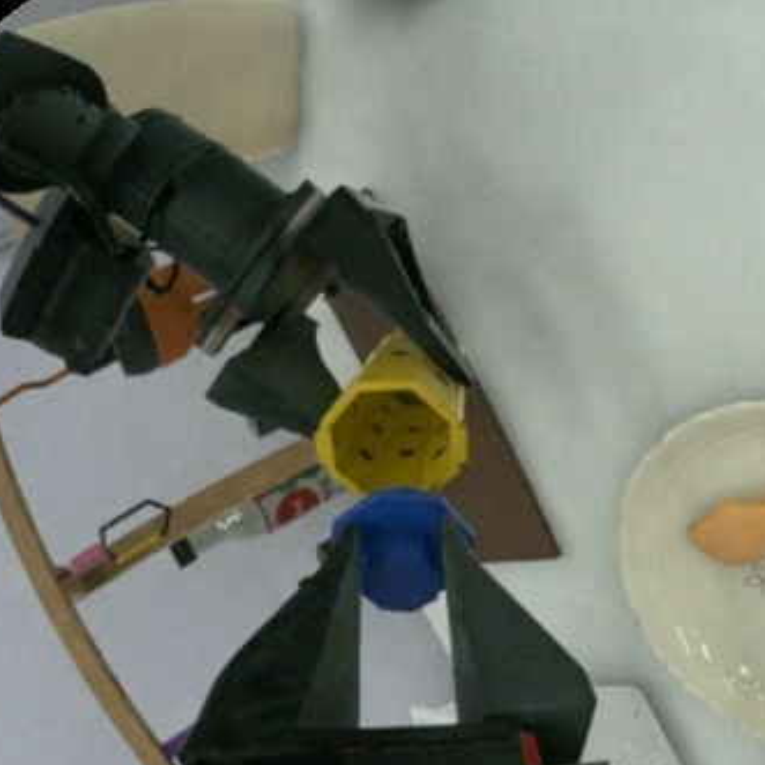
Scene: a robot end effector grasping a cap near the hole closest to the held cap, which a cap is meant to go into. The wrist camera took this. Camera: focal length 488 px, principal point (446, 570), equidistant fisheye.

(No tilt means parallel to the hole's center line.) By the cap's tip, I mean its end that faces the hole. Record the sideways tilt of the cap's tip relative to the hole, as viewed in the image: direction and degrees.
Left, 9°
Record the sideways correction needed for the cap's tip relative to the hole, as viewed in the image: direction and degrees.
Right, 9°
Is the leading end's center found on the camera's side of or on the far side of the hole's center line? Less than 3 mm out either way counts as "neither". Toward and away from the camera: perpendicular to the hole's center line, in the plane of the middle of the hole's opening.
far side
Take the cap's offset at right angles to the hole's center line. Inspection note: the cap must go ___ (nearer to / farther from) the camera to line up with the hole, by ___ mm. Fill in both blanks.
Nearer to, 25 mm
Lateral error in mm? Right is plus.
10 mm
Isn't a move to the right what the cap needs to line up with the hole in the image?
No
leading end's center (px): (400, 526)
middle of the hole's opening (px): (390, 446)
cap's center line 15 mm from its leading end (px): (401, 555)
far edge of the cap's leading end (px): (389, 562)
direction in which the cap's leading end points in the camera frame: [-0.08, -0.71, 0.70]
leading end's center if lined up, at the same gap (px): (387, 455)
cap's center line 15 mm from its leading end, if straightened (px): (395, 552)
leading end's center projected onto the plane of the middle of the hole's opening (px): (403, 515)
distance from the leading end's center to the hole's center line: 27 mm
